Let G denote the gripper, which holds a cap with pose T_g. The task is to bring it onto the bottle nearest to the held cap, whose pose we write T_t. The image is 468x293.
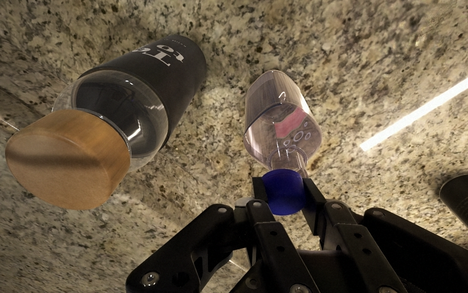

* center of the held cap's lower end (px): (280, 181)
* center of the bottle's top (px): (290, 179)
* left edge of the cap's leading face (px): (259, 184)
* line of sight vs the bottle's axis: 41°
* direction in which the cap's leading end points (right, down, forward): [0.03, -0.71, 0.70]
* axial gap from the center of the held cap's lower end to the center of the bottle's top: 5 mm
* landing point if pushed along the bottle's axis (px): (279, 176)
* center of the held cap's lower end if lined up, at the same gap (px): (291, 184)
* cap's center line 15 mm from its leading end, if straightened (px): (283, 196)

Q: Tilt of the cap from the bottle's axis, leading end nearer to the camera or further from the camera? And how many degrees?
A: nearer, 13°

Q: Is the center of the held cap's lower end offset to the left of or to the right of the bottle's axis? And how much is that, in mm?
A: left, 7 mm

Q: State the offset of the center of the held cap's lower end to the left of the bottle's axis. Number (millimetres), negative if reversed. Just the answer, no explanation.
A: 7

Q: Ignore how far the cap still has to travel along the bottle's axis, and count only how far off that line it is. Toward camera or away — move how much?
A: 4 mm away from the camera.
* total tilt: 14°
